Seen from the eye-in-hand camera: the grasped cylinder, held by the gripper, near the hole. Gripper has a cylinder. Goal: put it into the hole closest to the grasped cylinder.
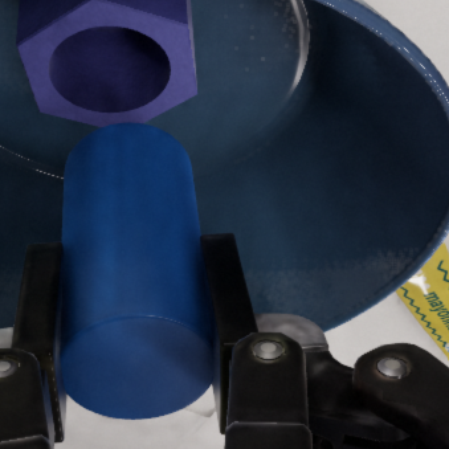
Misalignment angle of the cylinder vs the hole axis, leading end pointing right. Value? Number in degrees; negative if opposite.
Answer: -1

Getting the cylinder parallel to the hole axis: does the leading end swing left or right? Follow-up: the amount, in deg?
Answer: right, 1°

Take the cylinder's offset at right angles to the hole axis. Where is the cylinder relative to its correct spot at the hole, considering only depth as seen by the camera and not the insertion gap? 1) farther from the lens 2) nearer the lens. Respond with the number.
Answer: 1

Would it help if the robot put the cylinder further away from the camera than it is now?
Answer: No

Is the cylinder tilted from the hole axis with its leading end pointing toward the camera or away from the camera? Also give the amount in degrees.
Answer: away, 14°

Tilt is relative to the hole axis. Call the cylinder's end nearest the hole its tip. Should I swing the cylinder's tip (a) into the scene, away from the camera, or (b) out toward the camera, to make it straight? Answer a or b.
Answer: b

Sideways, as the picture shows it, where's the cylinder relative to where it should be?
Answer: Too far right

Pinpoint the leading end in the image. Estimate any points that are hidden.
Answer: x=128, y=173

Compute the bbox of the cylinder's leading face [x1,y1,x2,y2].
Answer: [64, 121, 191, 222]

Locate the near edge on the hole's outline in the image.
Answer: x=109, y=26

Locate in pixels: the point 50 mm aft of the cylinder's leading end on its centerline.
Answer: x=136, y=332

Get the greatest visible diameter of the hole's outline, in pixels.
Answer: 122 px

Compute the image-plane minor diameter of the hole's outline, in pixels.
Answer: 86 px

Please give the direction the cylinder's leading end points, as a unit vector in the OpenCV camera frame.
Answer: [-0.06, -0.64, 0.77]

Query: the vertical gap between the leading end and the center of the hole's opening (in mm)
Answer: 30 mm

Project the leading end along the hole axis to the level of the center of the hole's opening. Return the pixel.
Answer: x=127, y=81
